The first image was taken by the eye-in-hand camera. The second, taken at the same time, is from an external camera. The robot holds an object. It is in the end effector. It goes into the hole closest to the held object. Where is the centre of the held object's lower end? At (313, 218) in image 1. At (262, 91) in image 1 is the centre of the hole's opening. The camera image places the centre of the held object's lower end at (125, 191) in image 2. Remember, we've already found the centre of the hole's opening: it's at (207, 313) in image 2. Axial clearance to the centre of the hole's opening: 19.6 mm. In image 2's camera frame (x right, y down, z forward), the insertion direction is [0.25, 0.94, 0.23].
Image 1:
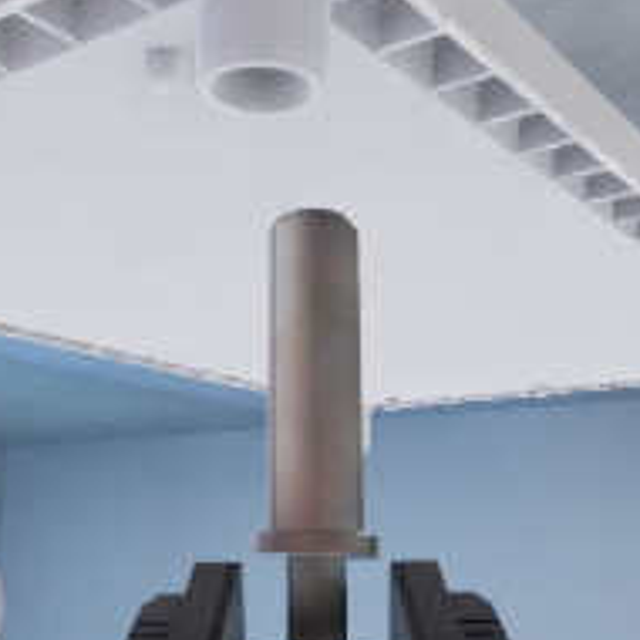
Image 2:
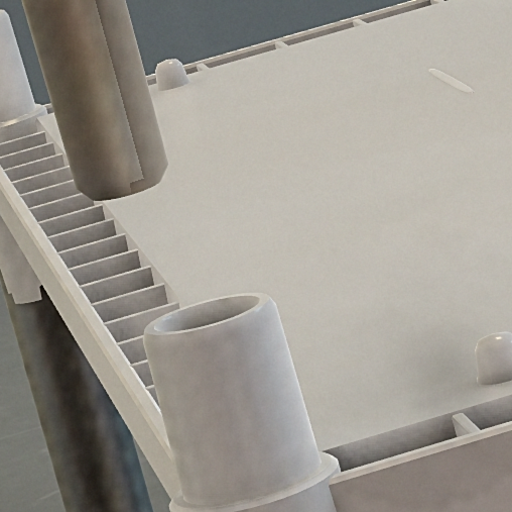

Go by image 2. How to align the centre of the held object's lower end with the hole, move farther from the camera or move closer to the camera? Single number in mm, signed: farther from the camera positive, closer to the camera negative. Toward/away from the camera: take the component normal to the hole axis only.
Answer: -4.6

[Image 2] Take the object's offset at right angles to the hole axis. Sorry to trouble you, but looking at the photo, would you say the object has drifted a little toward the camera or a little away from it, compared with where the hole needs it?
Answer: away

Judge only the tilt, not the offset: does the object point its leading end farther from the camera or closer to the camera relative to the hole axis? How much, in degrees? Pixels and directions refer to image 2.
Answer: Closer, 1 degree

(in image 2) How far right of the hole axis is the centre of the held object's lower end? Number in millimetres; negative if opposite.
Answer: -6.7

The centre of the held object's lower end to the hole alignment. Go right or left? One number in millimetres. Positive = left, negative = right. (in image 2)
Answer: -6.7
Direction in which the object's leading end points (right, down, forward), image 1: [0.02, -1.00, 0.06]
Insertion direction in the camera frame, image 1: [0.02, -1.00, 0.09]
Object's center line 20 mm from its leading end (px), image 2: (91, 58)
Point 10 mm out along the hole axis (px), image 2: (189, 248)
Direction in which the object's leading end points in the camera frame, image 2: [0.23, 0.95, 0.21]
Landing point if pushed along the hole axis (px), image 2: (161, 319)
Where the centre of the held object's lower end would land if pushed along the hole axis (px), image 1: (315, 93)
